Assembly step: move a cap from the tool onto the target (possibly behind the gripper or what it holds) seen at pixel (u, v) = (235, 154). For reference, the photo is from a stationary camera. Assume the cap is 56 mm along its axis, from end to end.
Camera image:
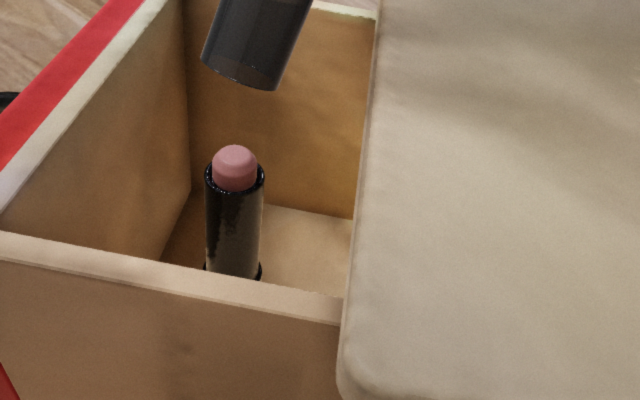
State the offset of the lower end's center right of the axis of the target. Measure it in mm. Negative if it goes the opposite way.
0.3

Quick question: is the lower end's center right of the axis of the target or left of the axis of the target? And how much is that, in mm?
0.3 mm right

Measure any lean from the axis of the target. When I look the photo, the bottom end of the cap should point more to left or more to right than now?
right

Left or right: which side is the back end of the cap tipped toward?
Right

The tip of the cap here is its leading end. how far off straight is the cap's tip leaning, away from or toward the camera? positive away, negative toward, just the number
-18°

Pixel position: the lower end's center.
(239, 72)

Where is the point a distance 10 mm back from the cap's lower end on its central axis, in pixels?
(255, 30)

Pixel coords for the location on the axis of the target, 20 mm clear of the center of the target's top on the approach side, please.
(237, 87)

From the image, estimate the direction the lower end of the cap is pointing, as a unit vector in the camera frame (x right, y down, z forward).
[-0.40, 0.83, 0.38]

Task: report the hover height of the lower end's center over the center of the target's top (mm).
23.9

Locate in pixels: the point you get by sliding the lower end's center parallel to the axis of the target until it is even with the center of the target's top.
(236, 152)

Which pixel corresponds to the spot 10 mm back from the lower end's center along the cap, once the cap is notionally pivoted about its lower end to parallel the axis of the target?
(241, 32)
